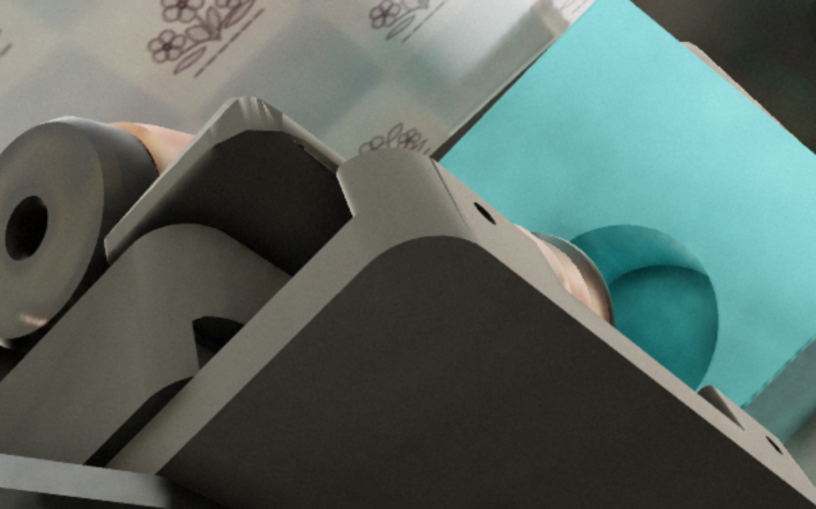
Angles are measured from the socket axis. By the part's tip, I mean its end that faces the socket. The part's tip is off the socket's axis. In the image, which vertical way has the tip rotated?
Up
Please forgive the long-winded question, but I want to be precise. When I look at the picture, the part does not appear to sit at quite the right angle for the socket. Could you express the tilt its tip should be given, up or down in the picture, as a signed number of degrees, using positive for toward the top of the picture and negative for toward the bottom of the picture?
-5°
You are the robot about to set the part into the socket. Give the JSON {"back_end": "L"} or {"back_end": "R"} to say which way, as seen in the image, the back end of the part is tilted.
{"back_end": "L"}
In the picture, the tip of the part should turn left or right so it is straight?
left
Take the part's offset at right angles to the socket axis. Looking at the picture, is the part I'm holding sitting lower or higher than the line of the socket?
lower
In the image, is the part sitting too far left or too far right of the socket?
Left
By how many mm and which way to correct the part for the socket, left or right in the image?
17.5 mm right
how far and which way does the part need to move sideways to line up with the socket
17.5 mm right
